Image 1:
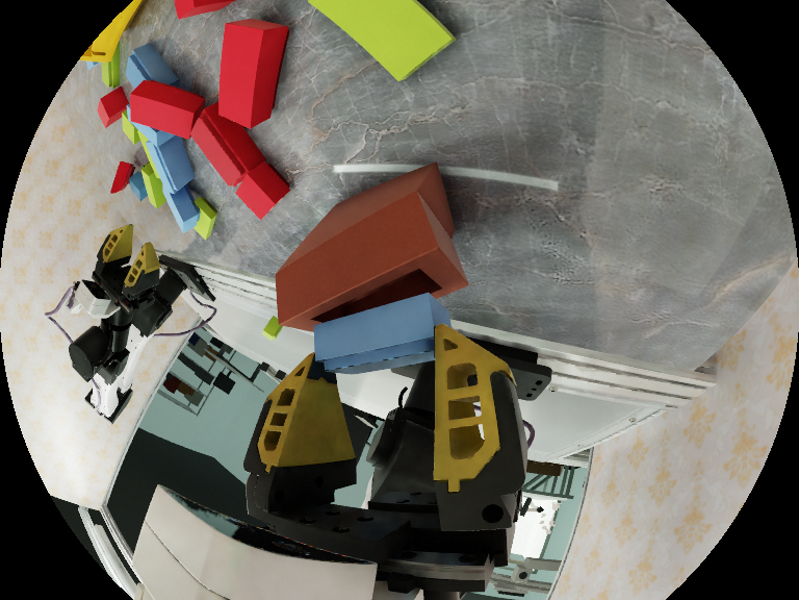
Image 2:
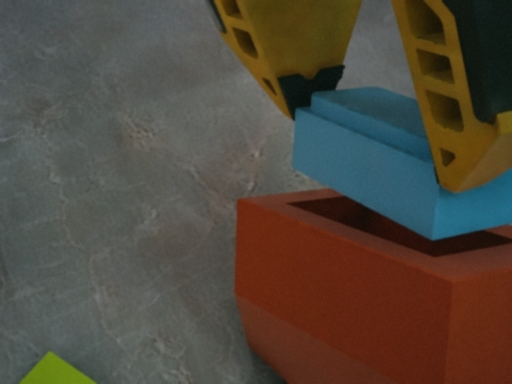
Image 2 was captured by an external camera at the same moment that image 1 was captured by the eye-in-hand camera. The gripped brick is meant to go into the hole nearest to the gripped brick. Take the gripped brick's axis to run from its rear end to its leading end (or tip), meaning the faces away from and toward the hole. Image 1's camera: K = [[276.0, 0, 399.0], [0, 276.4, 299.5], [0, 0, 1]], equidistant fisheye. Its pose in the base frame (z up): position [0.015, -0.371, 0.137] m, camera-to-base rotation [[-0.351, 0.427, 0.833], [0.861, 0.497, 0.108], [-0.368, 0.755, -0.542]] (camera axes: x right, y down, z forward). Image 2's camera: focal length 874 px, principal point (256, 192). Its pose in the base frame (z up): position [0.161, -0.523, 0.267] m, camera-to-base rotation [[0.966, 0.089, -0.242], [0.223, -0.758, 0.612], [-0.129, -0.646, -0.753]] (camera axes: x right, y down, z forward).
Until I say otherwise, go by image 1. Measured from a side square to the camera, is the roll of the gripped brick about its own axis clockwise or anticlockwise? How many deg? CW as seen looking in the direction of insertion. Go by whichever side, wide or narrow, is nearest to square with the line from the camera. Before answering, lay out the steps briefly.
Across its leading end, its midline runs from (332, 331) to (439, 302)
Square to the camera, that would run from (319, 324) to (441, 312)
So it's rolled about 27° anticlockwise
So: 27 degrees anticlockwise
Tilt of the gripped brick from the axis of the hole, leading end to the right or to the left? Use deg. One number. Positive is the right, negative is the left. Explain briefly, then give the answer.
Leading end at (380, 318)
20 mm back along its center line: (384, 357)
If it were straight, that would be at (389, 356)
The difference has a component of 5.1 px to the left
At about 2.04 px/mm, that's 5.1 / 2.04 = 2.5 mm
Its rear end leans asin(2.5 / 20) = 7° that way, so its leading end points to the right
So: 7
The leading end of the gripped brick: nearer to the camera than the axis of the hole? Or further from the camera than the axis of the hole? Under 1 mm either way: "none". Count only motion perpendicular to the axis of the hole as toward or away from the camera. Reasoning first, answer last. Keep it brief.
Image 1: leading end at (380, 318), hole at (376, 303)
Image 2: leading end at (397, 193), hole at (394, 221)
Let g be the gap along the axis, d the offset away from image 1's camera, and s the offset to the right in image 1
s ≈ 0.6 mm
In image 1 it looks 7.8 mm out along the axis: 0.93 g + 0.37 d = 7.8
In image 2 it looks 0.1 mm across the axis (right is positive): 0.96 d - 0.29 s = 0.1
Solving: g = 8.3 mm, d = 0.3 mm
So: none
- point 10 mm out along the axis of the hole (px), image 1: (380, 321)
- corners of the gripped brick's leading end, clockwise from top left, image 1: (313, 325), (428, 292), (448, 311), (348, 336)
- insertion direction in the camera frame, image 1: [-0.24, -0.90, 0.36]
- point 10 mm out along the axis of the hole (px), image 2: (397, 187)
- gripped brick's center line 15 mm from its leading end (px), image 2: (403, 143)
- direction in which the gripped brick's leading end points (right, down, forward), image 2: [-0.05, 0.94, 0.34]
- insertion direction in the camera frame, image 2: [-0.04, 0.98, 0.22]
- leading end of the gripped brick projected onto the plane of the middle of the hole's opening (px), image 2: (395, 220)
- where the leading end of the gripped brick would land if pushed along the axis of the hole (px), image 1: (377, 303)
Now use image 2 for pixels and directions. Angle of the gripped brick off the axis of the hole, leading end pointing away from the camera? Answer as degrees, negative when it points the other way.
7
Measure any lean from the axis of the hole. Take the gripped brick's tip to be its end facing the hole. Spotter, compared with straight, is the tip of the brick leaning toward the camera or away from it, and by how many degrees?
Away from the camera, 7°
